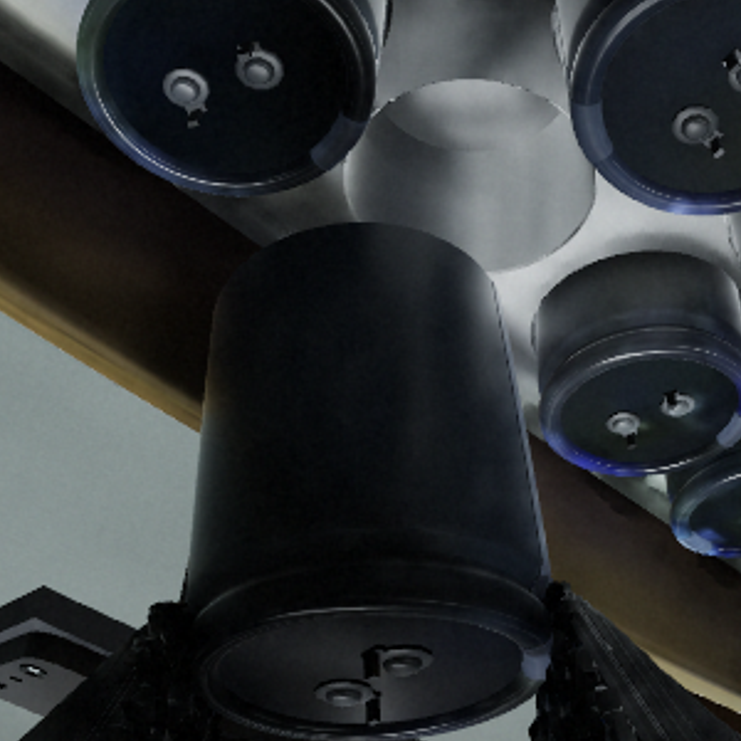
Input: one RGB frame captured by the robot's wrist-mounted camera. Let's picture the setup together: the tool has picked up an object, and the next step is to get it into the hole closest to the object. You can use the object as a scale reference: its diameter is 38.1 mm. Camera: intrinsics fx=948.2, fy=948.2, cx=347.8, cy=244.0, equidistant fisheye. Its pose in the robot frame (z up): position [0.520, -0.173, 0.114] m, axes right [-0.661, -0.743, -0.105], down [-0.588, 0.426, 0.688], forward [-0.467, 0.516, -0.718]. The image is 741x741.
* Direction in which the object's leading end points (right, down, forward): [-0.02, -0.66, 0.75]
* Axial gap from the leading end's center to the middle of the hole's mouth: 31.9 mm
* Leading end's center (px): [358, 326]
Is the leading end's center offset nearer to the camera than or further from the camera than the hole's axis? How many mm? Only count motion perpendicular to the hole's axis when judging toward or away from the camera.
Nearer, 1.3 mm
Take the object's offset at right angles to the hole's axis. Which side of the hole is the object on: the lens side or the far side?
the lens side
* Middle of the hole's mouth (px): [470, 186]
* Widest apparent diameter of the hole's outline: 249 px
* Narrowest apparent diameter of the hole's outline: 192 px
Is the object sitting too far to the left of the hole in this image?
Yes
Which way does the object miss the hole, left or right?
left
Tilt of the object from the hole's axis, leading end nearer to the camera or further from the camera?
Further
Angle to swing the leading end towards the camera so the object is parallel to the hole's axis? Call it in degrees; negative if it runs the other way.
2
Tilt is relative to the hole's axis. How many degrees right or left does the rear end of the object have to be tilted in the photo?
7° left.
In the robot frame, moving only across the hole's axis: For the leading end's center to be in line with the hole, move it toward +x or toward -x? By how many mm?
-x, 10.6 mm
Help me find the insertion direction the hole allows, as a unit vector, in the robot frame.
[0.00, 0.00, -1.00]
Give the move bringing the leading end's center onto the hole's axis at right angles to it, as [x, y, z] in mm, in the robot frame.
[-10.6, -10.0, 0.0]
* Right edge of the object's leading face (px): [501, 324]
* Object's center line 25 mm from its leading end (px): [364, 484]
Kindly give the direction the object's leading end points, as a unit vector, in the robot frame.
[0.05, 0.12, -0.99]
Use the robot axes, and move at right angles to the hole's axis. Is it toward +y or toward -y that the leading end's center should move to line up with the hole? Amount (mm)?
-y, 10.0 mm
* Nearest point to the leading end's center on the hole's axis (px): [467, 341]
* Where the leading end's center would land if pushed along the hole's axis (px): [378, 173]
